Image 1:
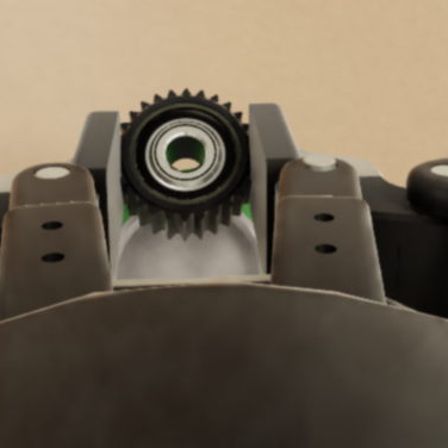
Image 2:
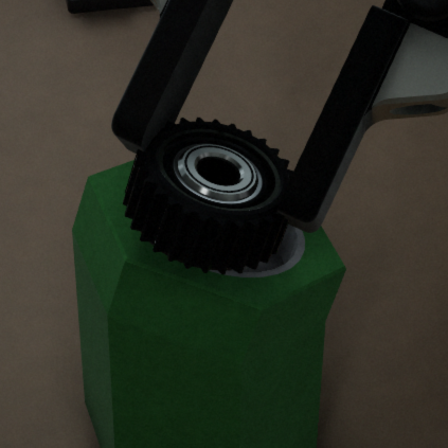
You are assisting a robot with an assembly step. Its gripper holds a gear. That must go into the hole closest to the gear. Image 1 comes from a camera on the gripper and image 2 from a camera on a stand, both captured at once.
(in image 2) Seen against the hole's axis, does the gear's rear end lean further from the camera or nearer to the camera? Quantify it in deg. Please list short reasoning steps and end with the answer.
If it were straight, the gear would be seen about 58° from end-on
It's seen about 51° from end-on
Its rear end leans 58 - 51 = 7° nearer to the camera, so its leading end points further from the camera
Answer: 7° nearer
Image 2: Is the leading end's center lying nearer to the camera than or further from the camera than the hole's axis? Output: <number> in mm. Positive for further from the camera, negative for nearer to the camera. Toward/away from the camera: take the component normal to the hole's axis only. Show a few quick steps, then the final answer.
Leading end at [201, 220], hole at [217, 220]
Gap along the axis ≈ 9.7 mm
Pushed straight in, it lands at [186, 264]
Its miss has a component of 52.3 px nearer to the camera
Scale that way ≈ 2.99 px/mm
Offset = 52.3 / 2.99 = 17.5 mm
Answer: -17.5
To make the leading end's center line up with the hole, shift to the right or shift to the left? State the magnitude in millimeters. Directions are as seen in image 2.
2.7 mm right
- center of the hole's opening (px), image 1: [188, 270]
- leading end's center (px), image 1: [185, 176]
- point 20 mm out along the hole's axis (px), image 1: [190, 250]
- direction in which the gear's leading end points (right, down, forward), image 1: [-0.06, 0.46, 0.89]
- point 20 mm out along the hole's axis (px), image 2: [248, 131]
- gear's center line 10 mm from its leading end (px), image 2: [216, 177]
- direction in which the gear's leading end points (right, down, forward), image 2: [-0.24, 0.76, 0.60]
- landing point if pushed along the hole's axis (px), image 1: [185, 189]
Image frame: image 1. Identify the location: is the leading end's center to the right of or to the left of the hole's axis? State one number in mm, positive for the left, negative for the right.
+1.2
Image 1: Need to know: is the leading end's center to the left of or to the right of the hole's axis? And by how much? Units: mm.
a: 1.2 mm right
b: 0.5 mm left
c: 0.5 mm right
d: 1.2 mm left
d
